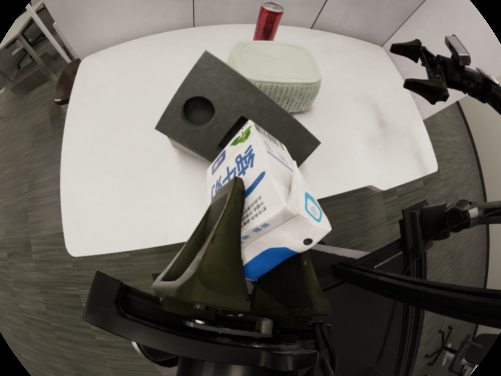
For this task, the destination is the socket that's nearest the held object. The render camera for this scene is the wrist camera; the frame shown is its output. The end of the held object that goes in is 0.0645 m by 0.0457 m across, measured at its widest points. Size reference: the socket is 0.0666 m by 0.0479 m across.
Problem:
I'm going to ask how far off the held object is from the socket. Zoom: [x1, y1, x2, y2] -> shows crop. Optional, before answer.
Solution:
[130, 30, 400, 300]
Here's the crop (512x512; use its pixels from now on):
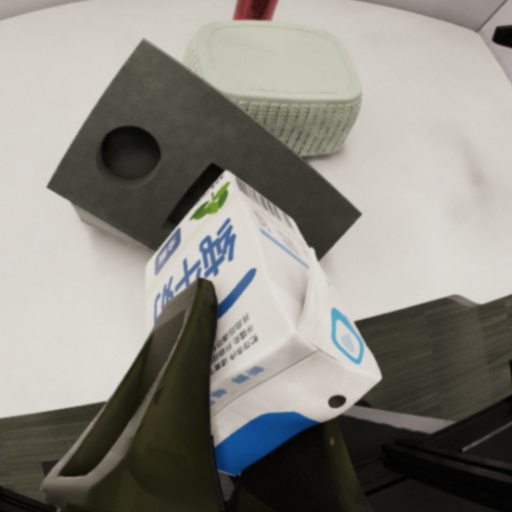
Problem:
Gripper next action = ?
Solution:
Tilt the held object's rear end 2.8° to the right and 2.6° nearer to the camera, pivoting on its leading end. Move the held object 25.9 mm further from the camera. Then guide it straight in.
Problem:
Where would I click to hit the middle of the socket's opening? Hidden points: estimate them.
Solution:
[209, 210]
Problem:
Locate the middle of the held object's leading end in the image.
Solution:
[217, 238]
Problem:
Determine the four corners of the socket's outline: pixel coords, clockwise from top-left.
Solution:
[210, 159], [259, 195], [207, 256], [159, 227]
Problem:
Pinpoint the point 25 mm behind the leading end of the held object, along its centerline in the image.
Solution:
[223, 265]
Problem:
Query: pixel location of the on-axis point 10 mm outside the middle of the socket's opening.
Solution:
[210, 215]
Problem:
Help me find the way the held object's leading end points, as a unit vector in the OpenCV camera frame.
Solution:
[-0.12, -0.61, 0.78]
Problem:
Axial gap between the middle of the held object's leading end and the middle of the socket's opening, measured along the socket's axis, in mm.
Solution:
104.4 mm
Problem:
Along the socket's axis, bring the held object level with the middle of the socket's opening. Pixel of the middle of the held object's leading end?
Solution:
[200, 180]
